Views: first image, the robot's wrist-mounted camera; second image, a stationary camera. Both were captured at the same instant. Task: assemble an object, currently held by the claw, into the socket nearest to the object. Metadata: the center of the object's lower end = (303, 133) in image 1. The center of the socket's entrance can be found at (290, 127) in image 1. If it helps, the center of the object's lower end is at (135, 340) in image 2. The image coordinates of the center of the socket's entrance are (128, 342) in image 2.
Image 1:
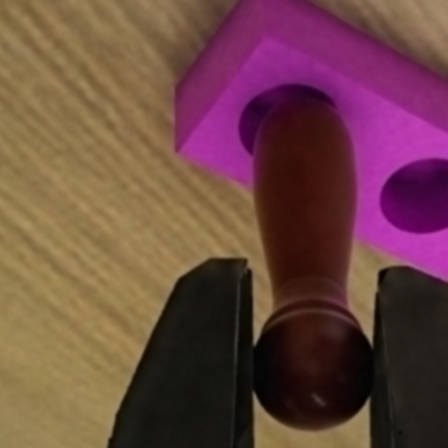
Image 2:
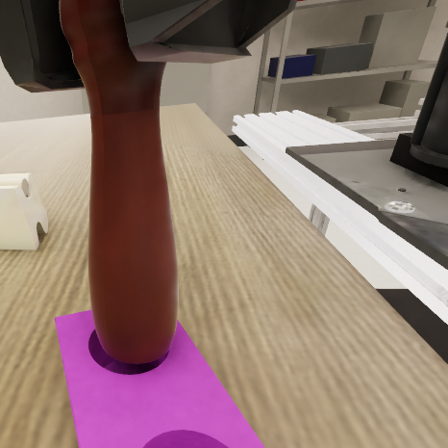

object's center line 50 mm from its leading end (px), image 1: (310, 308)
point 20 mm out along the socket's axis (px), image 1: (299, 193)
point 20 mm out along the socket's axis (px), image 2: (124, 272)
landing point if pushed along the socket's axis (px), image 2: (135, 346)
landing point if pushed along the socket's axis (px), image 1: (302, 126)
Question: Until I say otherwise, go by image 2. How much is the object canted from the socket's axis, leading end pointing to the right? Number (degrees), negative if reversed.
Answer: 1
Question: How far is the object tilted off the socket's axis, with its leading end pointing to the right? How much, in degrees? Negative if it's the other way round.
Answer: 1
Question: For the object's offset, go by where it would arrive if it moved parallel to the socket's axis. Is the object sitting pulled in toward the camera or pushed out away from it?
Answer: Pulled in toward the camera, 1.5 mm.
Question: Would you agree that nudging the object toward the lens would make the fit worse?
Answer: Yes
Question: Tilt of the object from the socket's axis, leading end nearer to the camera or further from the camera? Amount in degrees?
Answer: nearer, 5°
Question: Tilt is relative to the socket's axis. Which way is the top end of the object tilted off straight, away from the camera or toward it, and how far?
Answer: Away from the camera, 5 degrees
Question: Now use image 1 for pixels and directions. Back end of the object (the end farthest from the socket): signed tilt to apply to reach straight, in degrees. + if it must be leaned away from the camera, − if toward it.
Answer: 4°
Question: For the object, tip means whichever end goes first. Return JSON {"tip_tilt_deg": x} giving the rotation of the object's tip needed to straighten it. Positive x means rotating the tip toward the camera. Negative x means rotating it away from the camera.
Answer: {"tip_tilt_deg": 4}
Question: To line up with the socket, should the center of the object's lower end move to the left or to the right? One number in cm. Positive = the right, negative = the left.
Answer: -0.22
